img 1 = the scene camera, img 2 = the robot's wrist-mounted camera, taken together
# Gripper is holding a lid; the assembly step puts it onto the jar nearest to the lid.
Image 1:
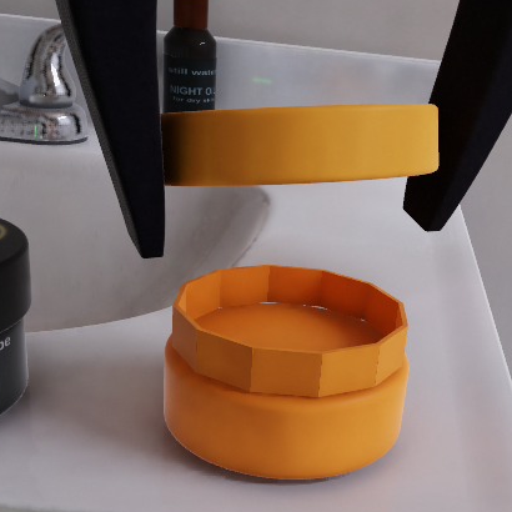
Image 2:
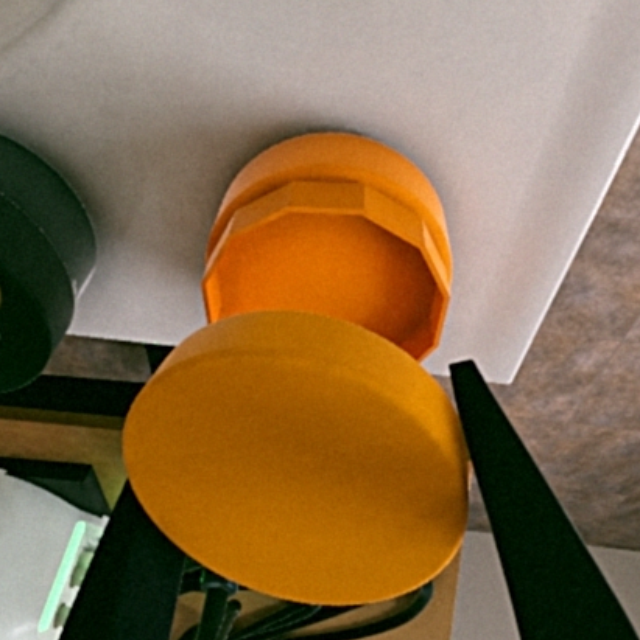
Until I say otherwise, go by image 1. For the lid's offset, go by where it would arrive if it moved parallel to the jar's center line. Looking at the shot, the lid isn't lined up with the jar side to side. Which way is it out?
Left
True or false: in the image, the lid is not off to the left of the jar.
False
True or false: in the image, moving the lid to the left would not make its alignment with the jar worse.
False
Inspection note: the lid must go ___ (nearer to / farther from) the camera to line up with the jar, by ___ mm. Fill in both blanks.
Farther from, 8 mm
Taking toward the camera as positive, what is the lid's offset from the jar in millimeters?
8 mm
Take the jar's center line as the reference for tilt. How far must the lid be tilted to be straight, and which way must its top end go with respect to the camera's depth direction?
10.8 degrees, top end toward the camera
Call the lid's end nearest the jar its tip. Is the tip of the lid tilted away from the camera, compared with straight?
No
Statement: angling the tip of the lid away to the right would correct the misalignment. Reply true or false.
false
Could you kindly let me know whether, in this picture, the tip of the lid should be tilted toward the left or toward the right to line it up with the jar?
The tip should be tilted toward the left.
